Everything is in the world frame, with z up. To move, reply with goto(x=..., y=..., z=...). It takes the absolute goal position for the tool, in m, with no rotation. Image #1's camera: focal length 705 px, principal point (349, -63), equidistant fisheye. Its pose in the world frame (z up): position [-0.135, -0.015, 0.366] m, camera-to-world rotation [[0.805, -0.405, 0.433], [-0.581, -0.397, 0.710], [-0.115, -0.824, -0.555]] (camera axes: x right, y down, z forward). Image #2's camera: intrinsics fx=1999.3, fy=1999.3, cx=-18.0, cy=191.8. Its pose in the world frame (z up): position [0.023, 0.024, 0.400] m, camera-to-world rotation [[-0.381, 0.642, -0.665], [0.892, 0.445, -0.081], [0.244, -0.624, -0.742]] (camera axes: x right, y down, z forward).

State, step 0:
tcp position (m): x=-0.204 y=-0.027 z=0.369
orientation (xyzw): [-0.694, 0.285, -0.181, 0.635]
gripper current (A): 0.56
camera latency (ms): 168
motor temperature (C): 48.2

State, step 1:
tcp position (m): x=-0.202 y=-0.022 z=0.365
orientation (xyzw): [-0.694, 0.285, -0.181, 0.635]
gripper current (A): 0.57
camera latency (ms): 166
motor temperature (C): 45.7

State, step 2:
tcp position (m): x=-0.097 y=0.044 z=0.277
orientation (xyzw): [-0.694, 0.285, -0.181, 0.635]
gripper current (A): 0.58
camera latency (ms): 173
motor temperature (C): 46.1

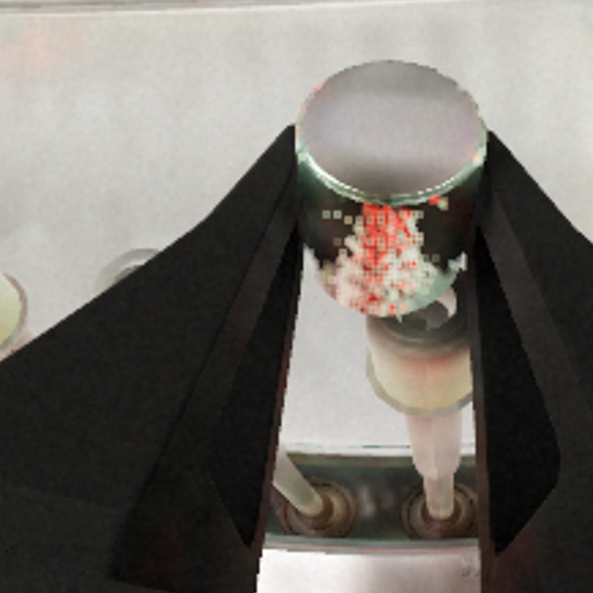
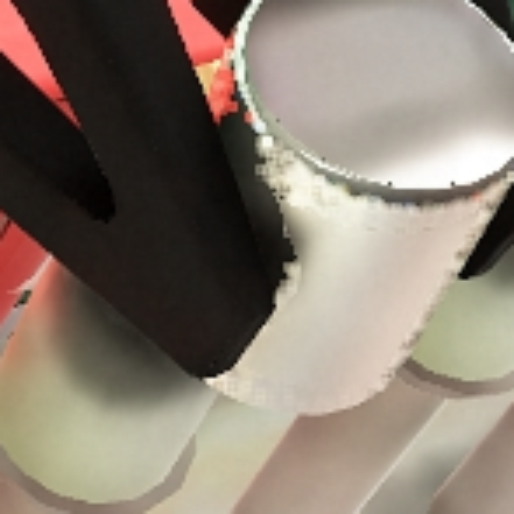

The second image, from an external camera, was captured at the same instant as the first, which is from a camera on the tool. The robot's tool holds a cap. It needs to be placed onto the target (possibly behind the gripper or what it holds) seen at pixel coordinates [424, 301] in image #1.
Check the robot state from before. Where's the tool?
x=-0.097 y=0.044 z=0.277

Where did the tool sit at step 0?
x=-0.204 y=-0.027 z=0.369

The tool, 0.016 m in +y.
goto(x=-0.097, y=0.060, z=0.277)
